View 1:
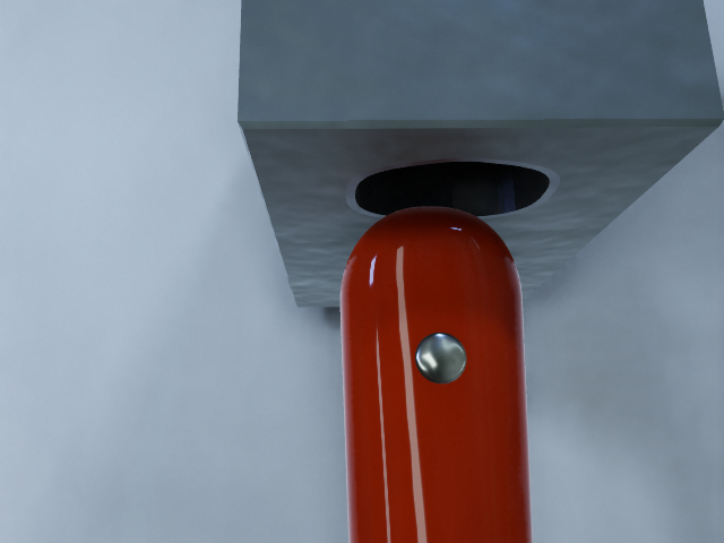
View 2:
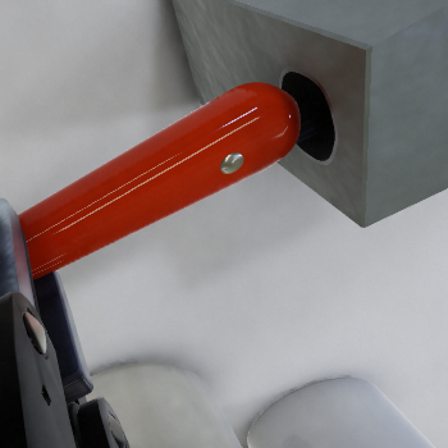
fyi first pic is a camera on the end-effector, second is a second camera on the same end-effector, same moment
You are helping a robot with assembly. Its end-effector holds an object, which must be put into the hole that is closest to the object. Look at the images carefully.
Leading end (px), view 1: (426, 210)
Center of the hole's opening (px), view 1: (450, 193)
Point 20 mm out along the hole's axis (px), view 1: (462, 388)
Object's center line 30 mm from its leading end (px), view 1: (437, 510)
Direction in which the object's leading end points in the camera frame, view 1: [-0.01, -0.97, 0.25]
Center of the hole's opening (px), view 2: (306, 118)
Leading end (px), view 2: (292, 107)
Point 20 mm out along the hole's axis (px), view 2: (212, 168)
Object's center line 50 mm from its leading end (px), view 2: (71, 222)
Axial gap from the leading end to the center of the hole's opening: 1.1 mm
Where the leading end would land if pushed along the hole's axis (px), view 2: (297, 104)
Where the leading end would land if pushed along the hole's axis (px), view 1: (425, 201)
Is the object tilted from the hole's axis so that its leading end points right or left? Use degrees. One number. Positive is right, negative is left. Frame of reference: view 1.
1
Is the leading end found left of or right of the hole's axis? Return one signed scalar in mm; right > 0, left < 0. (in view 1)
-2.6
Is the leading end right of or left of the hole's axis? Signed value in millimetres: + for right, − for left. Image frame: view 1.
-2.6
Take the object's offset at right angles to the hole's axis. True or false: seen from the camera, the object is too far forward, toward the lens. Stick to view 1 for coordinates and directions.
False
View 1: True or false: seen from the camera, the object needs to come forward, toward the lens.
True
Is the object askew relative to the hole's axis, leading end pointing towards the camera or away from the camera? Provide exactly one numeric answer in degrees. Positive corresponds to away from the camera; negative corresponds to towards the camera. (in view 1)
-1
